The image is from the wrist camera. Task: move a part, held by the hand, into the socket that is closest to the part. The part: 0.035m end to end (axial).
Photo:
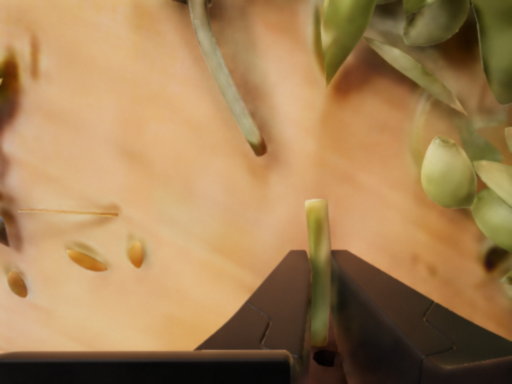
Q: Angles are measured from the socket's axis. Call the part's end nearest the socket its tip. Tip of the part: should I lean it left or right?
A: Left.
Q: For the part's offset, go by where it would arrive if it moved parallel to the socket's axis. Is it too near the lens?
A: No
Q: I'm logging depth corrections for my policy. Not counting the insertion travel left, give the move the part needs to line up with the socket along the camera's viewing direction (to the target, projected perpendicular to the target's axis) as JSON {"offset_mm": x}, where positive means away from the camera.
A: {"offset_mm": -2.9}
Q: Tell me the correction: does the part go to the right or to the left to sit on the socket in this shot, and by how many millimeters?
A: To the right, 2.8 millimeters
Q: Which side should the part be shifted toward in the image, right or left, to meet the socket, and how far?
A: Right, 2.8 mm
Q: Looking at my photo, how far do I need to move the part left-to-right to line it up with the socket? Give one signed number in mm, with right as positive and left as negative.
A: +2.8 mm
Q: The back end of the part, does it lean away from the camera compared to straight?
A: Yes
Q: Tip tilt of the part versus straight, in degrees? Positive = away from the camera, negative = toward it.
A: -11°
